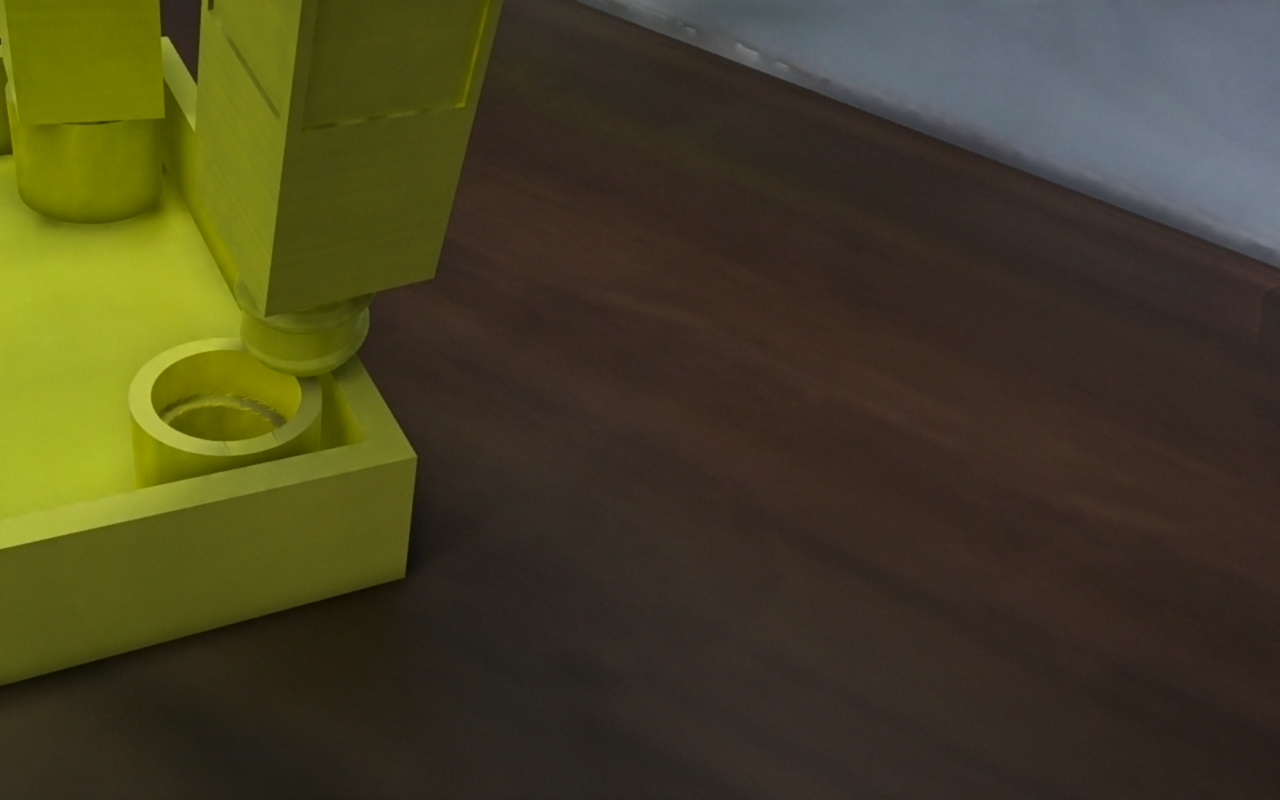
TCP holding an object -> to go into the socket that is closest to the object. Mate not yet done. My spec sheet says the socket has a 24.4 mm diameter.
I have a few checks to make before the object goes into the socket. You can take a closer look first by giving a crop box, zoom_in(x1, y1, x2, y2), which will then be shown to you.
zoom_in(0, 0, 770, 770)
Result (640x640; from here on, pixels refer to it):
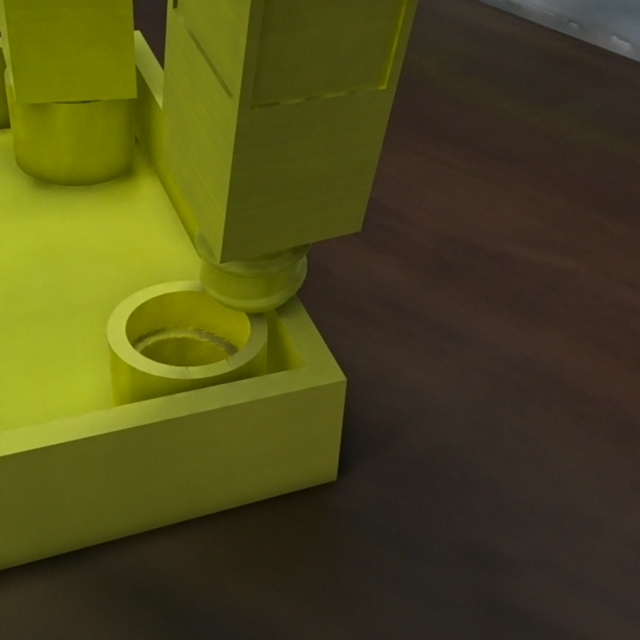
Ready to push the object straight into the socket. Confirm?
Not yet. Tilt the object's top 4° left and 11° farther from the camera, pivoting on its leading end. Move the object 12 mm left and 12 mm closer to the camera. Then guide it straight in.
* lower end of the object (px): (247, 279)
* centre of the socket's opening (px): (188, 327)
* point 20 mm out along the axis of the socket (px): (187, 249)
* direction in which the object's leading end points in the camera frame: [-0.29, 0.63, 0.72]
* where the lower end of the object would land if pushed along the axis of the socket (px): (247, 293)
